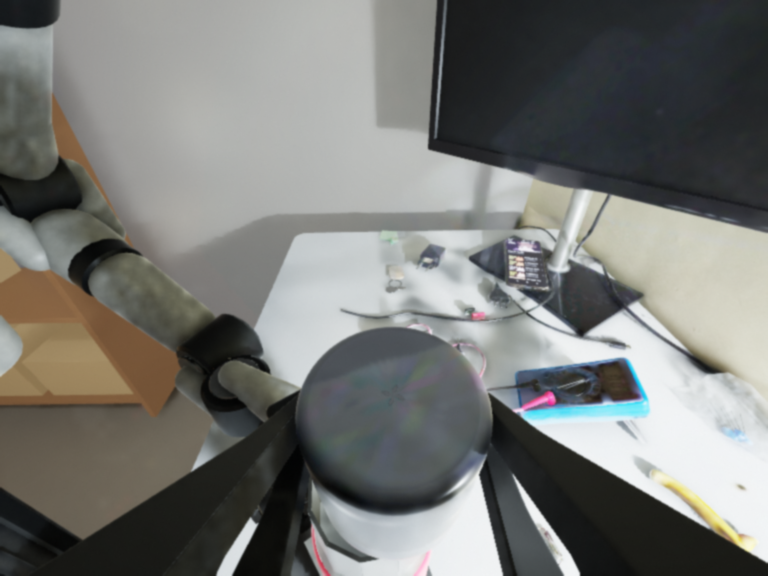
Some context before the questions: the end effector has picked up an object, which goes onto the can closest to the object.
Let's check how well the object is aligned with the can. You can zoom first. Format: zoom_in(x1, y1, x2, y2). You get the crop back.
zoom_in(250, 266, 560, 576)
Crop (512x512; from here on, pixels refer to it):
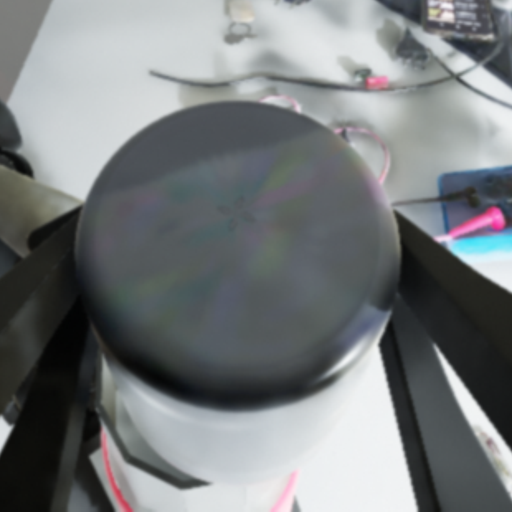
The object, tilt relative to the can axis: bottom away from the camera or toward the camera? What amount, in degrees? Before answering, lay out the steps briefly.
If it were straight, the object would be seen about 25° from end-on
It's seen about 19° from end-on
Its tail end leans 25 - 19 = 6° toward the camera, so its bottom points away from the camera
So: Away, 6°
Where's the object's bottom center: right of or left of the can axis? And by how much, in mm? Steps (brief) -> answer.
Bottom at [236, 331], can at [199, 355]
Gap along the axis ≈ 5.4 mm
Pushed straight on, it lands at [235, 342]
Its miss has a component of 36.4 px right
Scale that way ≈ 4.4 px/mm
Offset = 36.4 / 4.4 = 8.3 mm
So: Right, 8.3 mm
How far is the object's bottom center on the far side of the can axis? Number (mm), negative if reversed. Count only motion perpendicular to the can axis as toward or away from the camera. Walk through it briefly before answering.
Bottom at [236, 331], can at [199, 355]
Gap along the axis ≈ 5.4 mm
Pushed straight on, it lands at [235, 342]
Its miss has a component of 11.3 px away from the camera
Scale that way ≈ 4.64 px/mm
Offset = 11.3 / 4.64 = 2.4 mm
So: 2.4
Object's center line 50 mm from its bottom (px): [236, 214]
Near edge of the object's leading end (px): [244, 486]
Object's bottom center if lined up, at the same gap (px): [199, 344]
